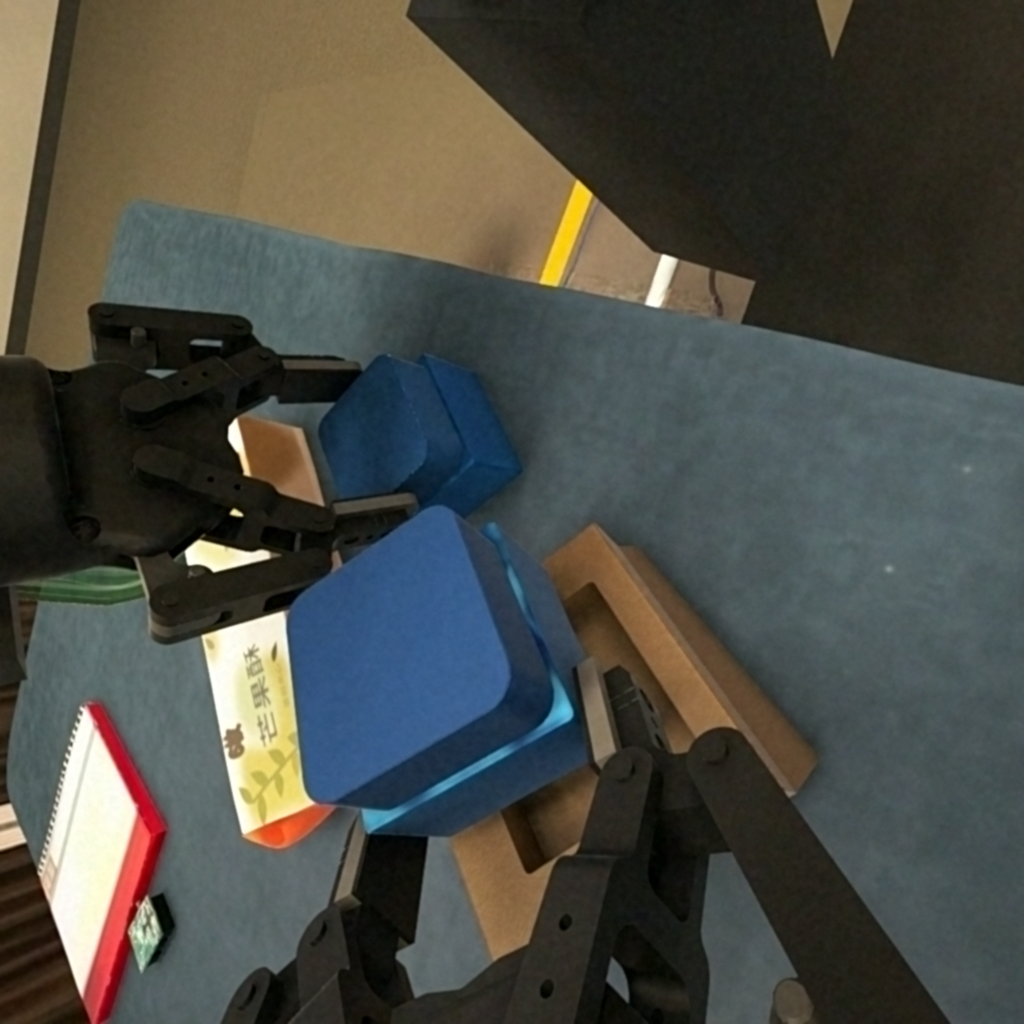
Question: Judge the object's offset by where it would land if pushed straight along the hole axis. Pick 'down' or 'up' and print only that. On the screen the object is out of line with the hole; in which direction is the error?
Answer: up
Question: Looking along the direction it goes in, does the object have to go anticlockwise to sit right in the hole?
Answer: Yes
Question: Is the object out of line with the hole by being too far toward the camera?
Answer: No
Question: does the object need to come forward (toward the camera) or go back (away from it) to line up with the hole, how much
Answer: forward, 17.3 mm
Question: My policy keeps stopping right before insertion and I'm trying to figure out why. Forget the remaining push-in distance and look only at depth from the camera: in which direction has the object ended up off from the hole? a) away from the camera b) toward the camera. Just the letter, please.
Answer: a
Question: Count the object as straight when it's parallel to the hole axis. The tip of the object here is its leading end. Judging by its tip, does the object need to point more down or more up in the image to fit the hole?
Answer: up
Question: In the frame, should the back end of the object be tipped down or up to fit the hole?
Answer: down
